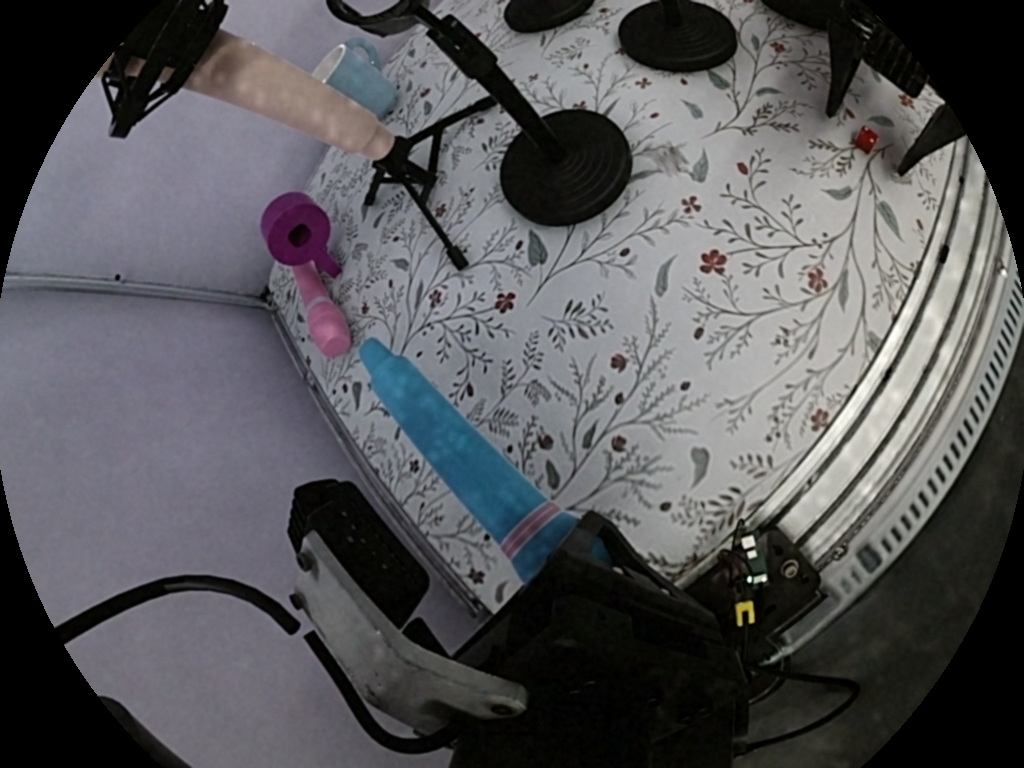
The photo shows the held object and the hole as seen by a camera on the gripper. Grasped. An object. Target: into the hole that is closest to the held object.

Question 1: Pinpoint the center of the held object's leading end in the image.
(368, 346)
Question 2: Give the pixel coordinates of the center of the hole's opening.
(299, 235)
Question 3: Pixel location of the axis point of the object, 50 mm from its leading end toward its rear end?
(401, 387)
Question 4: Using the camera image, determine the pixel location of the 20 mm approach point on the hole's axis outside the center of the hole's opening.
(304, 242)
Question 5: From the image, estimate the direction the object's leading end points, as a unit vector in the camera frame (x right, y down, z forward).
[-0.67, -0.58, 0.46]
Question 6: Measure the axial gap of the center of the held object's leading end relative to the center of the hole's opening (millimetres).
201.8 mm
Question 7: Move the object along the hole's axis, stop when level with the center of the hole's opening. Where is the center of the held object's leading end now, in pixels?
(292, 238)
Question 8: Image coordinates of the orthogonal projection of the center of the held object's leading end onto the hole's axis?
(379, 341)
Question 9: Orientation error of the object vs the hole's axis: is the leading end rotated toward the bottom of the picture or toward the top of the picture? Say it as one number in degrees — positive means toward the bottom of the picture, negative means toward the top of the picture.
+6.8
